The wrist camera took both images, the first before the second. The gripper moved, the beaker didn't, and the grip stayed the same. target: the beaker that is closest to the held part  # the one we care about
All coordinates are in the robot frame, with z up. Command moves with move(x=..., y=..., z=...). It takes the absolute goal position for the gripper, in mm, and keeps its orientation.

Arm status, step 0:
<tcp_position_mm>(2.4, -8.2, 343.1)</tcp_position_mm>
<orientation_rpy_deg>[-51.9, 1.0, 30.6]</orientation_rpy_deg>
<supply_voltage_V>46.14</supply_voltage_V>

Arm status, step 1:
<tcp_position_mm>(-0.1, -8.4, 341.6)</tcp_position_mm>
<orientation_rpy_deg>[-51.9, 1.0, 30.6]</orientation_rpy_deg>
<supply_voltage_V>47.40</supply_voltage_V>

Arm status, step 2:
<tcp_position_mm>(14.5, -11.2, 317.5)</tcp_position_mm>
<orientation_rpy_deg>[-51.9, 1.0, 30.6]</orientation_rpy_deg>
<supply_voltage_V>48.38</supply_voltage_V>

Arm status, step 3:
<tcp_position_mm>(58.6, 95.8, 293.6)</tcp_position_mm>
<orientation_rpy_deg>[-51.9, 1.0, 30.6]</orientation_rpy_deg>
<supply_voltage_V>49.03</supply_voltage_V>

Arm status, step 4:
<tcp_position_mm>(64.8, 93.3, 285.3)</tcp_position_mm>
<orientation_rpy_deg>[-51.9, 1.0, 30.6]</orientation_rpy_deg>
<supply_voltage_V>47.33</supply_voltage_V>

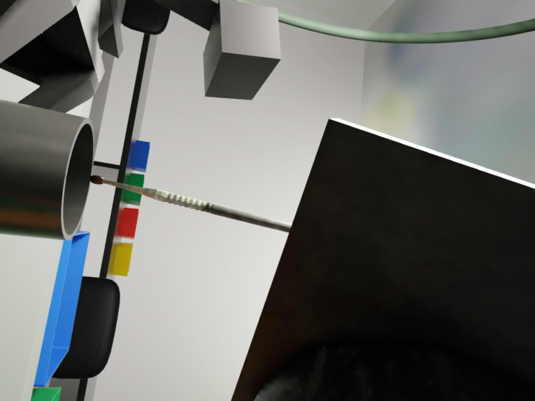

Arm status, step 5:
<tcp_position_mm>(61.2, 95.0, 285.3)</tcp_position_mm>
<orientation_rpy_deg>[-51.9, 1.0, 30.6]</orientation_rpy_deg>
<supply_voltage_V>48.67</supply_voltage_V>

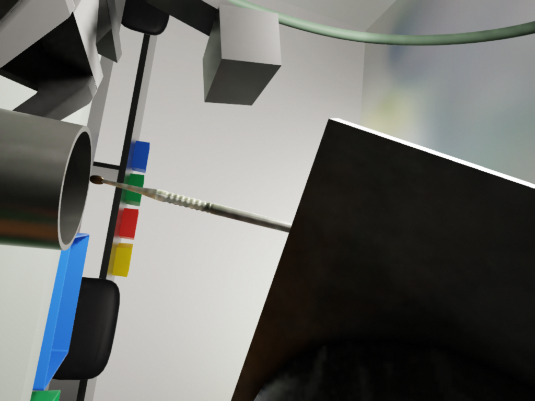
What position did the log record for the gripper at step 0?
(2.4, -8.2, 343.1)
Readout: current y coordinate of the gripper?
95.0 mm
